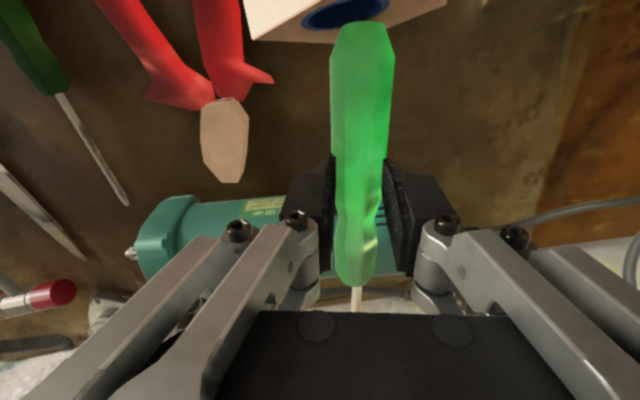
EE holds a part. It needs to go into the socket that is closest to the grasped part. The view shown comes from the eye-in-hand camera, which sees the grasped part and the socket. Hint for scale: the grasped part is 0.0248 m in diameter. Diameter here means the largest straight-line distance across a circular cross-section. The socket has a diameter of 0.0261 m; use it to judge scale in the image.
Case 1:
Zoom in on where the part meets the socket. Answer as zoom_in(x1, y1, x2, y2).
zoom_in(180, 0, 550, 370)
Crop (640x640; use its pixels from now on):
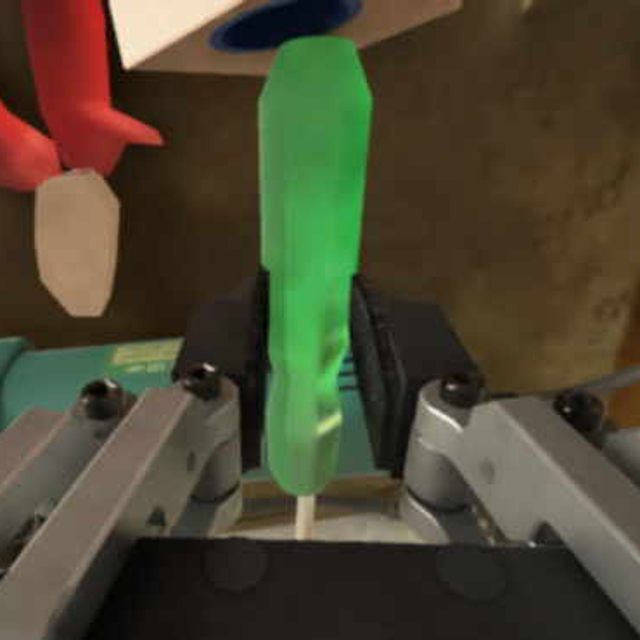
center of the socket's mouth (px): (284, 26)
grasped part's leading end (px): (316, 46)
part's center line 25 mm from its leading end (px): (312, 167)
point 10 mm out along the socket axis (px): (292, 80)
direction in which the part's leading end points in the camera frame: [0.00, -0.95, -0.30]
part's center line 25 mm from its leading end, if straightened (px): (332, 165)
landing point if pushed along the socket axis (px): (314, 31)
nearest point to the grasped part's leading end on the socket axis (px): (286, 42)
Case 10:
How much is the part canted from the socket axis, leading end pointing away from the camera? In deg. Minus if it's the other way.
0
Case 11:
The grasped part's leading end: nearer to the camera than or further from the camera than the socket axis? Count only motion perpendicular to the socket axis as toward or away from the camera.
further
